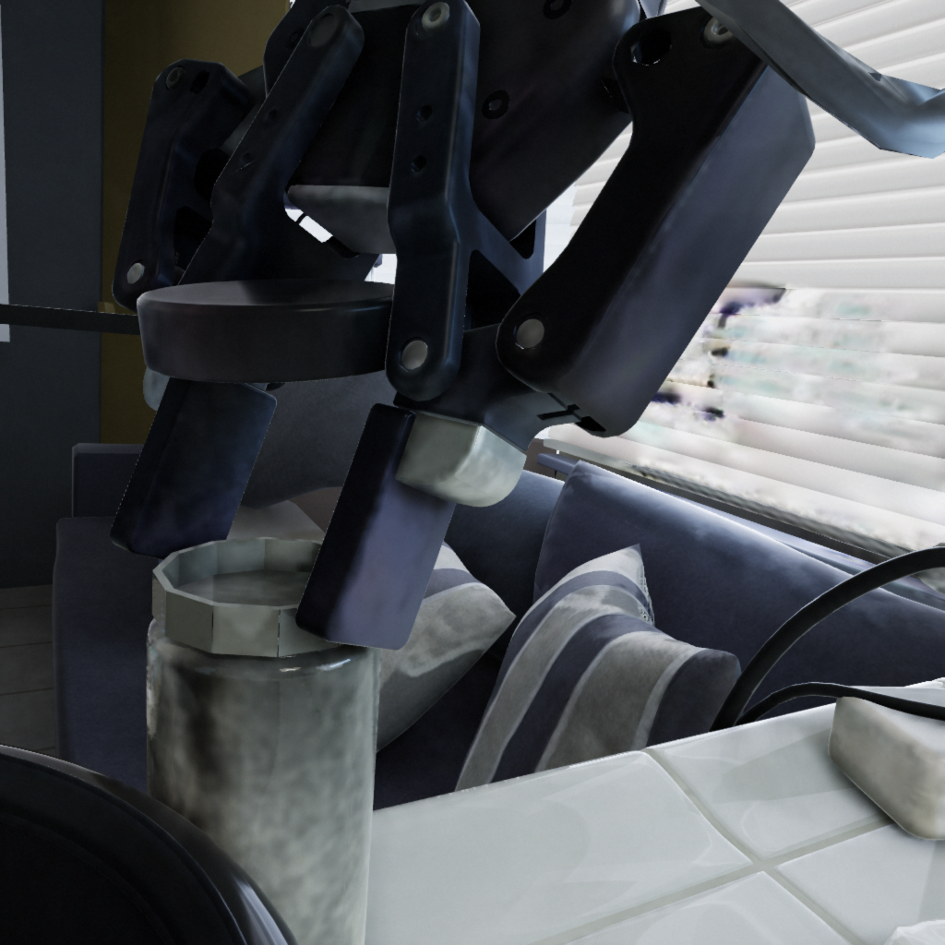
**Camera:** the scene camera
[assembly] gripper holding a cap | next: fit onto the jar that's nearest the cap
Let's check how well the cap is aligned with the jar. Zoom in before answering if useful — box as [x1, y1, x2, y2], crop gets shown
[30, 220, 470, 660]
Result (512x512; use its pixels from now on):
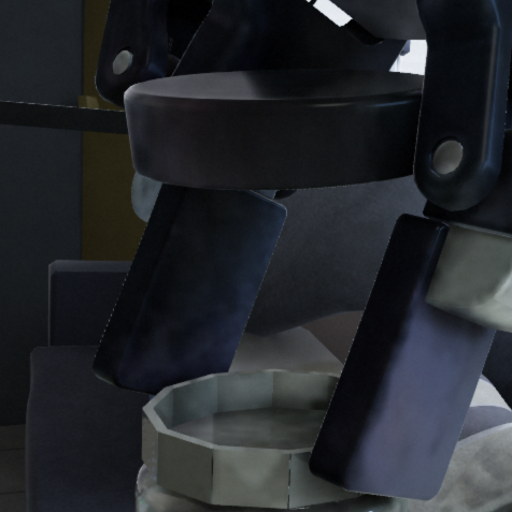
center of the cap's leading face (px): [296, 158]
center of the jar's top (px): [280, 406]
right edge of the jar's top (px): [407, 407]
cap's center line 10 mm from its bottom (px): [291, 89]
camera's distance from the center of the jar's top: 14.6 cm
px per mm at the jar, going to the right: 6.8
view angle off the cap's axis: 80 deg
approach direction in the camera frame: [-0.09, 0.98, 0.20]
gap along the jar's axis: 37.1 mm
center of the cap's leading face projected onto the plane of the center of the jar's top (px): [287, 399]

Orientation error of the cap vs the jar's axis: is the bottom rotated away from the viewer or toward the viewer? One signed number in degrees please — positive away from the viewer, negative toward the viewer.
6

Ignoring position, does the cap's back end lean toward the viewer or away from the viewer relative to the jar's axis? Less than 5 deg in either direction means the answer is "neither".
toward

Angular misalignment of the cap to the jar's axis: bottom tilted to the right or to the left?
right

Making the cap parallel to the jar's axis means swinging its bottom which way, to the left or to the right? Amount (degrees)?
left, 6 deg

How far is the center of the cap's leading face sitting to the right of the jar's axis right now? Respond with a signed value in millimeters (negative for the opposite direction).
1.0

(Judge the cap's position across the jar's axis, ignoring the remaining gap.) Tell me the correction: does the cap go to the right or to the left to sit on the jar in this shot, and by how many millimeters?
To the left, 1.0 millimeters

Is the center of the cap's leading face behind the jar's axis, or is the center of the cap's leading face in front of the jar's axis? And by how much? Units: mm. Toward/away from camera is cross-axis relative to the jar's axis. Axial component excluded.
behind, 3.1 mm

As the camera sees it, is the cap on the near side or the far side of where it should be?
the far side
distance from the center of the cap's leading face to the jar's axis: 3.3 mm
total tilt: 9 deg
